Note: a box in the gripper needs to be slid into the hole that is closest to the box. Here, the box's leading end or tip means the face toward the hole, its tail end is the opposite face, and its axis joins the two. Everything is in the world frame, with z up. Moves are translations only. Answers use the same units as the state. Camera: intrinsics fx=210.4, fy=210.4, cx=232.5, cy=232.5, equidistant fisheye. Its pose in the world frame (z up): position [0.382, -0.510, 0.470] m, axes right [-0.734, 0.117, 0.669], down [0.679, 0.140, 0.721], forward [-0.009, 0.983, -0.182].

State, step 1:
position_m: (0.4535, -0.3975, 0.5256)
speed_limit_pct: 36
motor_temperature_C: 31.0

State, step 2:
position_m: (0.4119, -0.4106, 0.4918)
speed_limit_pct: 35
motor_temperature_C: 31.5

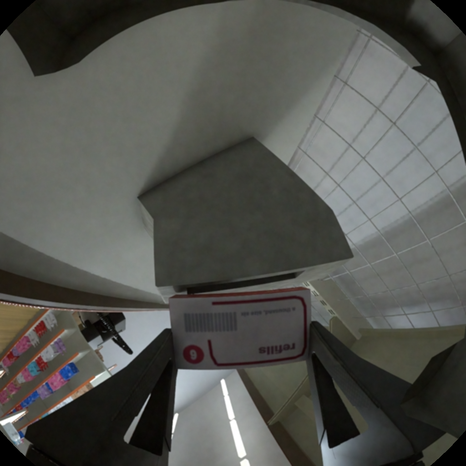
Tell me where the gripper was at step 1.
(0.4535, -0.3975, 0.5256)
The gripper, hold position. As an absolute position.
(0.4119, -0.4106, 0.4918)
